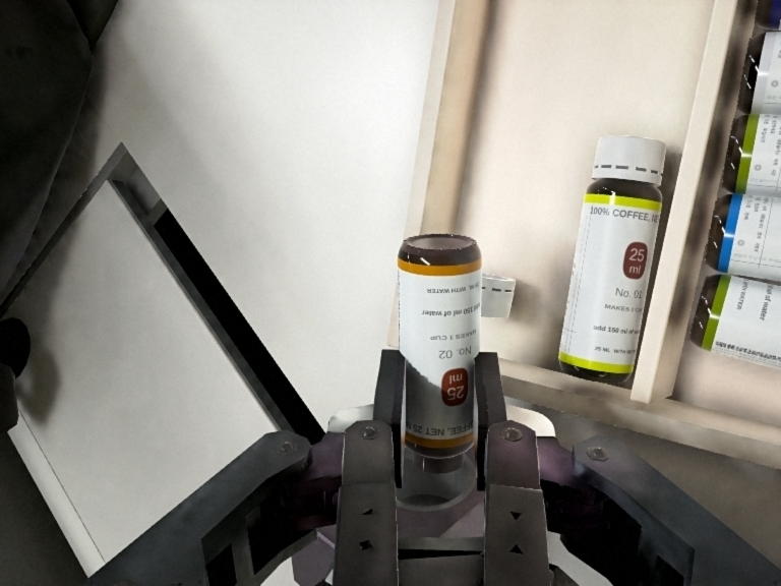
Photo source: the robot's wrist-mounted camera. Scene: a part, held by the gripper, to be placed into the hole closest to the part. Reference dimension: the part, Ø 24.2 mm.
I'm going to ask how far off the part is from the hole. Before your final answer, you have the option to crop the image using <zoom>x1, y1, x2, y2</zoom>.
<zoom>240, 90, 710, 560</zoom>
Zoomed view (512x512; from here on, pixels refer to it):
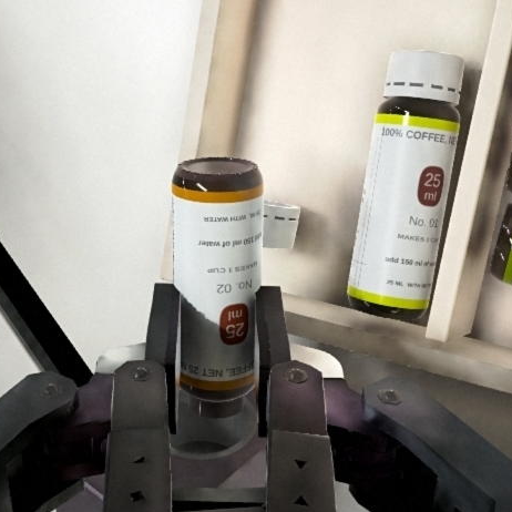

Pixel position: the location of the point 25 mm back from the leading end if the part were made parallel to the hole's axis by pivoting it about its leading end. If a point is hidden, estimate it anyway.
[215, 330]

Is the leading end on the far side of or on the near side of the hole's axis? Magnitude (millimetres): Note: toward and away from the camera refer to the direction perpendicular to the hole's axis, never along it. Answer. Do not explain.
1.8 mm to the far side

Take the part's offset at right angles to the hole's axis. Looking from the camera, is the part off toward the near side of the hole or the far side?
Far side

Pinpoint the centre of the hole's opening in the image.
[200, 418]

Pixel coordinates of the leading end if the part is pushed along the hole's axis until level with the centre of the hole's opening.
[215, 414]

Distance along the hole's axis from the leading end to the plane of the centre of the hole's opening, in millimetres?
4.1 mm

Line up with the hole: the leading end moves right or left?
Left

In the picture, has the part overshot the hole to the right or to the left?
It has overshot to the right.

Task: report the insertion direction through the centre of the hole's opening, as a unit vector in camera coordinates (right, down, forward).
[0.03, 0.89, 0.45]

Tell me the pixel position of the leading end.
[215, 403]

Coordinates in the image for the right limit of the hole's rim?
[250, 418]

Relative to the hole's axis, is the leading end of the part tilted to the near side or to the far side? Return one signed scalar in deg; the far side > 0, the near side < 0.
-9

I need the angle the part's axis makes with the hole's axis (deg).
9
